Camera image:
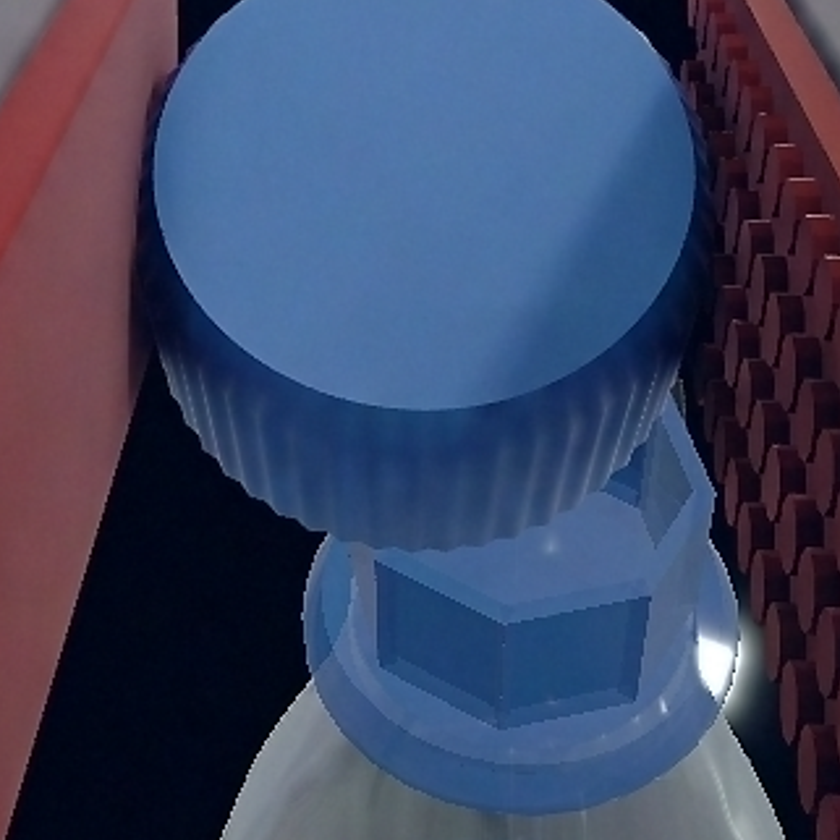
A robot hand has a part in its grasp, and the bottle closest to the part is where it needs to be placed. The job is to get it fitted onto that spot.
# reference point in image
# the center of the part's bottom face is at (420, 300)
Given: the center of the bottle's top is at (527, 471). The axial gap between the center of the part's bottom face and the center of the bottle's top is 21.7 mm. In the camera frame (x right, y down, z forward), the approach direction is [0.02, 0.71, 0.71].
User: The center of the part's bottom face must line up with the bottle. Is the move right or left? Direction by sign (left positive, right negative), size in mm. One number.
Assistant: -7
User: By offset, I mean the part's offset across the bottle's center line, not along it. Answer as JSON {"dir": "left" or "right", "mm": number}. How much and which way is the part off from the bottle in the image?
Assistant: {"dir": "left", "mm": 7}
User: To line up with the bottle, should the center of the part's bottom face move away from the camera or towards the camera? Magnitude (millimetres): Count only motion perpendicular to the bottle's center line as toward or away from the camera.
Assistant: 6 mm away
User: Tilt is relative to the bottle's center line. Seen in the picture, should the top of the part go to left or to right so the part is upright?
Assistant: left
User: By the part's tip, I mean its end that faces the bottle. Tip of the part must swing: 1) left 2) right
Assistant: 2
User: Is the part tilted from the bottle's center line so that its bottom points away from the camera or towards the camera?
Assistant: Away
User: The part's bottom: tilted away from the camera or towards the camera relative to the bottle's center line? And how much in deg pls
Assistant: 19° away
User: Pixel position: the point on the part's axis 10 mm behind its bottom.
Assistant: (422, 217)
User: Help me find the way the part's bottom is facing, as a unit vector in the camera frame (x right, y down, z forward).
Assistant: [0.01, 0.44, 0.90]
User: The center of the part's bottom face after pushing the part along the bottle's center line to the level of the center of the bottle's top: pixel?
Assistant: (421, 532)
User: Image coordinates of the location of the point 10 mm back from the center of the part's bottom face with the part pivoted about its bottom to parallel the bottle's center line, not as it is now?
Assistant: (419, 169)
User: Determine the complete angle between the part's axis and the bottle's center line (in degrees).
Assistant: 19
